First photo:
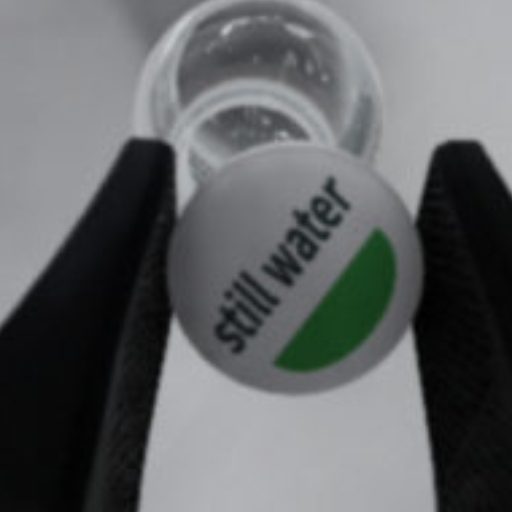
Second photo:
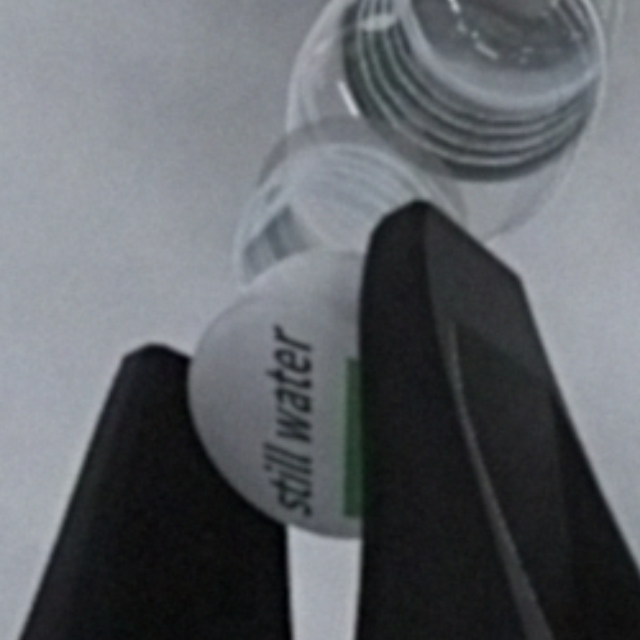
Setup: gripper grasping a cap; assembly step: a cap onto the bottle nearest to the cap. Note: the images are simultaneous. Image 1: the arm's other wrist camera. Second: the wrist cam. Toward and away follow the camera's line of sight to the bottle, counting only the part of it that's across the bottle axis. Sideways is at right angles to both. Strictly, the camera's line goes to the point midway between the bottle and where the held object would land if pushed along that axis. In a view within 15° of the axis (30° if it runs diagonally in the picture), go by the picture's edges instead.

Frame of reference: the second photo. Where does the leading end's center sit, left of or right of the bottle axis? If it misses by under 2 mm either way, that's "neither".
right
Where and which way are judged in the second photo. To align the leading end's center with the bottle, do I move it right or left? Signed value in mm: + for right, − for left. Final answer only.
-9.8
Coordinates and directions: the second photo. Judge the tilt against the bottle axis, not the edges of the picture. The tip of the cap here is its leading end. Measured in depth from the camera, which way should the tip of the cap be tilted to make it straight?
Toward the camera
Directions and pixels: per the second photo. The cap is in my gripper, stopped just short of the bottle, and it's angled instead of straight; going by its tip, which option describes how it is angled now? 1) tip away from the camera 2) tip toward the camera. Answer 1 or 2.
1
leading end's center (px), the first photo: (294, 258)
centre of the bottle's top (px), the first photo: (249, 179)
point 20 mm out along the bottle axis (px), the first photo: (244, 212)
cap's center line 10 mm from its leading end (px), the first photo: (295, 272)
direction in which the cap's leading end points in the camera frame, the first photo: [0.03, 0.10, 0.99]
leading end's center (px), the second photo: (353, 374)
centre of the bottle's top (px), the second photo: (316, 282)
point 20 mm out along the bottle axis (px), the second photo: (255, 371)
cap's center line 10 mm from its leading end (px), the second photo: (317, 419)
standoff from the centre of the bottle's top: 14.1 mm
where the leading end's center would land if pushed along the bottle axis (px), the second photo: (388, 310)
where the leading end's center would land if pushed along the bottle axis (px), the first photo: (292, 231)
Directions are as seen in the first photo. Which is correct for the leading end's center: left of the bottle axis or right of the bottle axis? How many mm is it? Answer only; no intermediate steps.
right, 6.3 mm
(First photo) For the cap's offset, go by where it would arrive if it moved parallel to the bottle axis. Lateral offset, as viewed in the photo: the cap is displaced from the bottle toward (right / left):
Right
